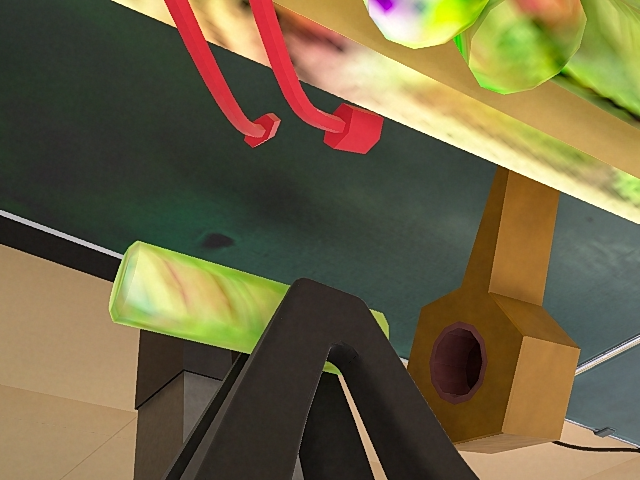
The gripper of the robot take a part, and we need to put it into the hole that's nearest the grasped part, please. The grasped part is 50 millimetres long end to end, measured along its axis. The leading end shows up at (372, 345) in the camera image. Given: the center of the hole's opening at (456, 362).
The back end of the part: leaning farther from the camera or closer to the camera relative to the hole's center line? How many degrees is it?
2 deg farther
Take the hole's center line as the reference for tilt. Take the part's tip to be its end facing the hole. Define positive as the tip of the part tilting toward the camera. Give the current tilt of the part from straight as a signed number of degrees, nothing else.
2
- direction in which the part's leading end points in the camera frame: [0.86, 0.29, 0.41]
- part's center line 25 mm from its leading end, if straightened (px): (258, 323)
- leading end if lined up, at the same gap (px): (363, 344)
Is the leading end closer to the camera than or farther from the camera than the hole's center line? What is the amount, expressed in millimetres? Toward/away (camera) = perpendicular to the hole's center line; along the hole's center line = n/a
3.3 mm closer
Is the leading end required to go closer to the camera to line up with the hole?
no
